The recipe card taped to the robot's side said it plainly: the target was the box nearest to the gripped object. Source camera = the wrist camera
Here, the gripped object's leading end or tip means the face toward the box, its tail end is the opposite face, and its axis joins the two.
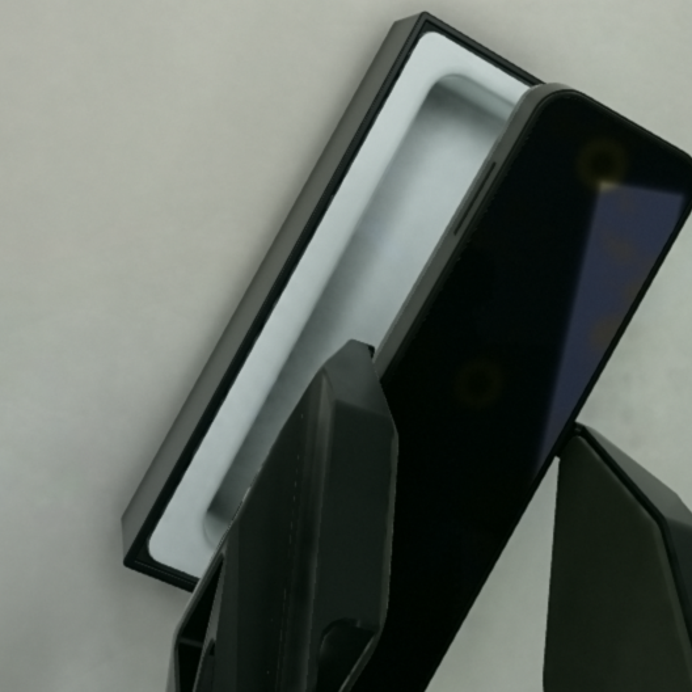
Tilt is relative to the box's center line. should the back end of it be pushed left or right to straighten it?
right
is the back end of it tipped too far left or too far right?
left
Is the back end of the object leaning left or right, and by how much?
Left, 9°
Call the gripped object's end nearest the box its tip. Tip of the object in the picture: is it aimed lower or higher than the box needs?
higher
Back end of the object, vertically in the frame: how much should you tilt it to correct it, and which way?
9°, up
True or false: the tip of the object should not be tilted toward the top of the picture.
True
